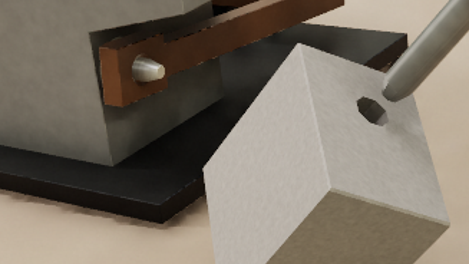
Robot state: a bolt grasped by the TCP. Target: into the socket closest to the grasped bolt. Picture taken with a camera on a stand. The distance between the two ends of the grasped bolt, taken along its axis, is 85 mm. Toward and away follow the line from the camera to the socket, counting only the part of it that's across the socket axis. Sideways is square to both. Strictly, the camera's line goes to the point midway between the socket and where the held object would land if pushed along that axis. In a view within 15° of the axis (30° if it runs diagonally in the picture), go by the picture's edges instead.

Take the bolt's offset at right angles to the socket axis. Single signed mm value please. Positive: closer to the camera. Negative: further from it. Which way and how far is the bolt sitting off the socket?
-2
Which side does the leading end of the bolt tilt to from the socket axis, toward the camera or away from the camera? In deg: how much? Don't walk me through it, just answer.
away, 3 degrees
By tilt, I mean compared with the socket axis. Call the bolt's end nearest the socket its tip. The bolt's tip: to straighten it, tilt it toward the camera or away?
Toward, by 3°.
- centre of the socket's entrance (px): (372, 111)
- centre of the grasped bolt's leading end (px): (389, 95)
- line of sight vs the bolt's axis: 56 degrees
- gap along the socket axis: 5 mm
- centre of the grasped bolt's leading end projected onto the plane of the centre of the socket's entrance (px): (377, 109)
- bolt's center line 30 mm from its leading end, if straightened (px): (459, 12)
